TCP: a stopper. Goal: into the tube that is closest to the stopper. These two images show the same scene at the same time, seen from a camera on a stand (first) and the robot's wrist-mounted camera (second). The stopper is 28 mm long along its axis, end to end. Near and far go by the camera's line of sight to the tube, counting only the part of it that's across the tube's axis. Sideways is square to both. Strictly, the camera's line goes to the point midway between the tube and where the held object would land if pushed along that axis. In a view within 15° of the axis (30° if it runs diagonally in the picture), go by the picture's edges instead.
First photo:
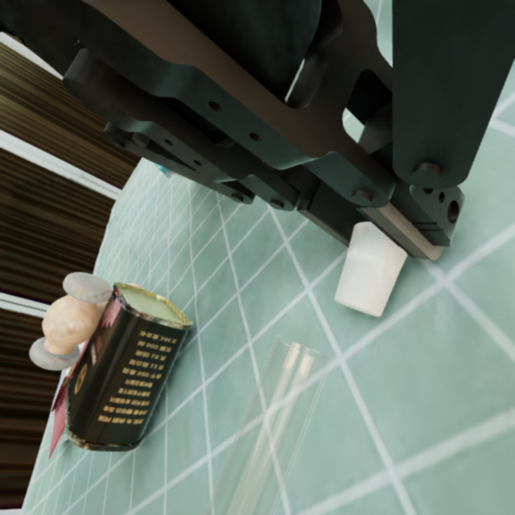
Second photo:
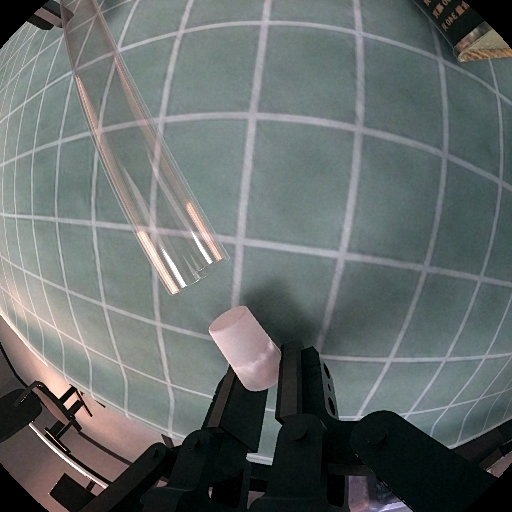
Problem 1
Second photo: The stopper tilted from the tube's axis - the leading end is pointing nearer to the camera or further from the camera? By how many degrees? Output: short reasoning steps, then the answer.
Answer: Leading end at (227, 318)
20 mm back along its center line: (255, 359)
If it were straight, that would be at (255, 358)
The difference has a component of 0.5 px nearer to the camera
At about 1.36 px/mm, that's 0.5 / 1.36 = 0.4 mm
Its back end leans asin(0.4 / 20) = 1° that way, so its leading end points further from the camera
Answer: further, 1 degree
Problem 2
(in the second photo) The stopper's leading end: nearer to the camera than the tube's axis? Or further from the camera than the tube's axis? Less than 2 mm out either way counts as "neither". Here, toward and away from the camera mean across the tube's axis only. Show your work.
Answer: The second photo: leading end at (227, 318), tube at (199, 276)
The first photo: leading end at (356, 308), tube at (303, 347)
Let g be the gap along the axis, d the offset away from the second photo's camera, and s the offset to the right in the second photo
s ≈ 0.1 mm
In the second photo it looks 17.2 mm out along the axis: 0.99 g - 0.12 d = 17.2
In the first photo it looks 11.6 mm across the axis (right is positive): 0.96 d - 0.27 s = 11.6
Solving: g = 18.8 mm, d = 12.1 mm
Answer: further
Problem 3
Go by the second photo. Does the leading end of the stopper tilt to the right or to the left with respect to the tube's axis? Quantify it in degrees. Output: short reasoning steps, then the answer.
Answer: Leading end at (227, 318)
20 mm back along its center line: (255, 359)
If it were straight, that would be at (255, 358)
The difference has a component of 0.2 px to the right
At about 2.64 px/mm, that's 0.2 / 2.64 = 0.1 mm
Its back end leans asin(0.1 / 20) = 0° that way
Answer: 0 degrees
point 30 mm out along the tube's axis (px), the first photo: (336, 264)
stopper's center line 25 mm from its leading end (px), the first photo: (380, 241)
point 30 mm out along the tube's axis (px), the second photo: (252, 356)
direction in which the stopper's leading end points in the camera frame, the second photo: [-0.50, -0.86, -0.15]
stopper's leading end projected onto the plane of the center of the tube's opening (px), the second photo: (197, 272)
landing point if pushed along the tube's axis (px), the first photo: (336, 361)
